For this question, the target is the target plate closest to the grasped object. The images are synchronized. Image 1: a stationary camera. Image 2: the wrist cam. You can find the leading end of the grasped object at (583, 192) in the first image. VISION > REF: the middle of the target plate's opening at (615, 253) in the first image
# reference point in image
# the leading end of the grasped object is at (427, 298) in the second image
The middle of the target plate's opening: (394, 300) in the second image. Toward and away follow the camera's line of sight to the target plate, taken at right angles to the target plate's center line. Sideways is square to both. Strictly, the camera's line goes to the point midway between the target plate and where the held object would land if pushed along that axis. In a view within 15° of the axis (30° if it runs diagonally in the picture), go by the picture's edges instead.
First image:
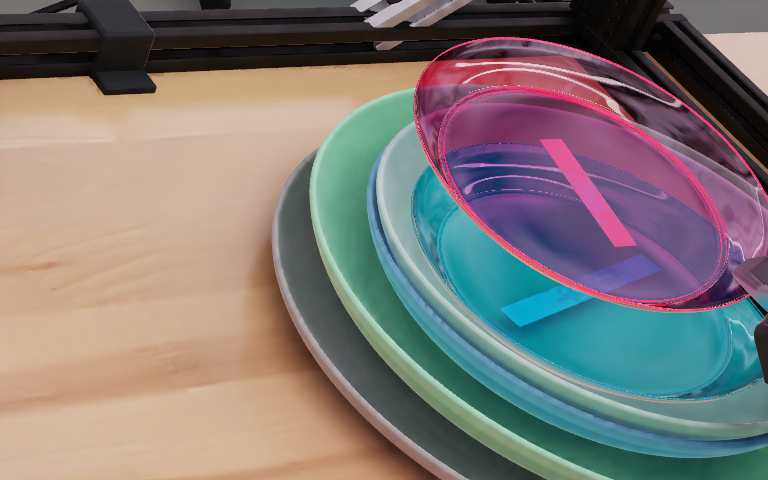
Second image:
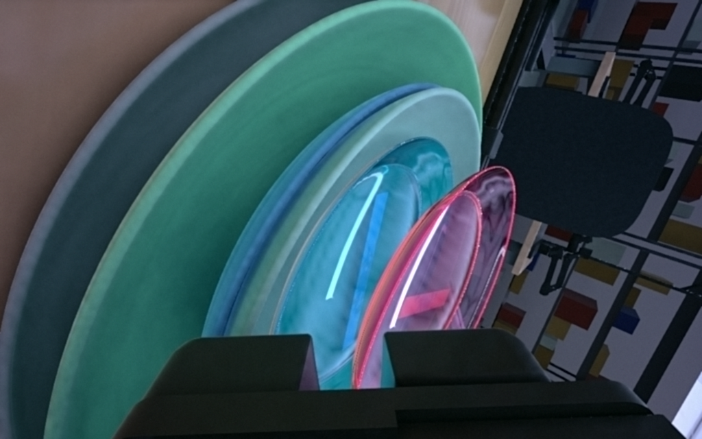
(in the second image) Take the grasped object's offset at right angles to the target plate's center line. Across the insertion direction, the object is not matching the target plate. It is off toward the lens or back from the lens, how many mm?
Back from the lens, 27.3 mm.
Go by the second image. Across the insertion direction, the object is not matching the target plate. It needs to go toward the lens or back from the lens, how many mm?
Toward the lens, 27.3 mm.
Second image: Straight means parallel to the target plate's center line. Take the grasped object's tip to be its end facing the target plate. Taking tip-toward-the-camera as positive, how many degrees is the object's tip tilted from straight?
-4.7 degrees
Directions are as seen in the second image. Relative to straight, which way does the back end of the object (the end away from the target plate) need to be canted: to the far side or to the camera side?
Far side
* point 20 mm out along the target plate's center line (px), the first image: (636, 213)
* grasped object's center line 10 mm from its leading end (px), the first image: (594, 174)
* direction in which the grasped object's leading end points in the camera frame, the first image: [-0.37, 0.71, 0.60]
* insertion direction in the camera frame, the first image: [-0.34, 0.77, 0.54]
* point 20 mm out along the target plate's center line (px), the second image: (430, 320)
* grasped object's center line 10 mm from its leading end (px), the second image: (443, 307)
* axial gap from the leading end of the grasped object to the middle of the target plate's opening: 7.6 mm
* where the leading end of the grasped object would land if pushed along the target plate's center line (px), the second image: (415, 292)
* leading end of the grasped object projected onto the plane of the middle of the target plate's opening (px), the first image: (576, 207)
